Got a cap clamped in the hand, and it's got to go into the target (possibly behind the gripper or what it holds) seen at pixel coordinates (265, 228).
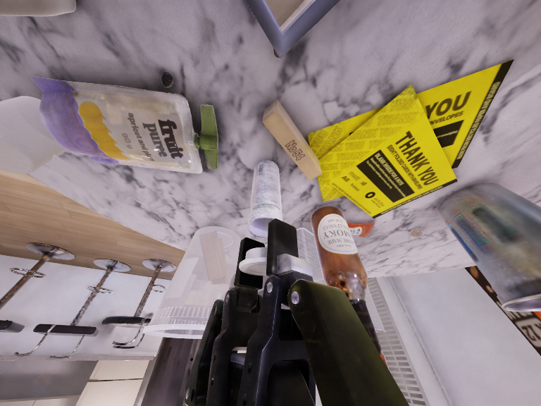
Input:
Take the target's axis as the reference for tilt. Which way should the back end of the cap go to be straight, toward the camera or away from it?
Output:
Toward the camera, by 6°.
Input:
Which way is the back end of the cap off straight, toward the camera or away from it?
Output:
Away from the camera, by 6°.
